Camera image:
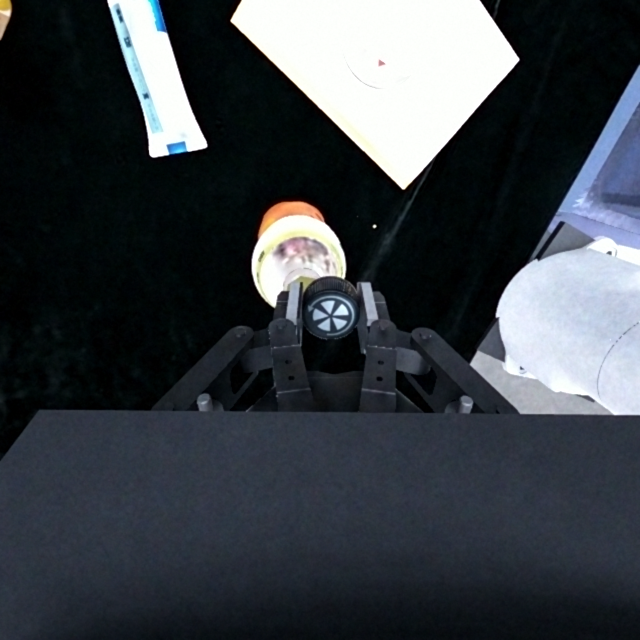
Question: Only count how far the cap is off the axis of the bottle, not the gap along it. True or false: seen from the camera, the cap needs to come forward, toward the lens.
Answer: True
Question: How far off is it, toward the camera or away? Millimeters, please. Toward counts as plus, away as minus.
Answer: -4.7 mm
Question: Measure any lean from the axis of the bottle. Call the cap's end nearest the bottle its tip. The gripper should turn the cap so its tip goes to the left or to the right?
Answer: So the tip goes to the left.
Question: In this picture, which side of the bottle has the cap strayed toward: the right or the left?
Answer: It has strayed toward the right.
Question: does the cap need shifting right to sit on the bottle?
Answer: no
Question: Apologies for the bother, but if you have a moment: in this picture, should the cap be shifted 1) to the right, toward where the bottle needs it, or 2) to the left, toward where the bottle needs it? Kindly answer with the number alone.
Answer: 2
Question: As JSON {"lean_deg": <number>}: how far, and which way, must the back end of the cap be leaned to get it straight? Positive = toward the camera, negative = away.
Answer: {"lean_deg": 8}
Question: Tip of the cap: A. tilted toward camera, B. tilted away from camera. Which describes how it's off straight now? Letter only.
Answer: A
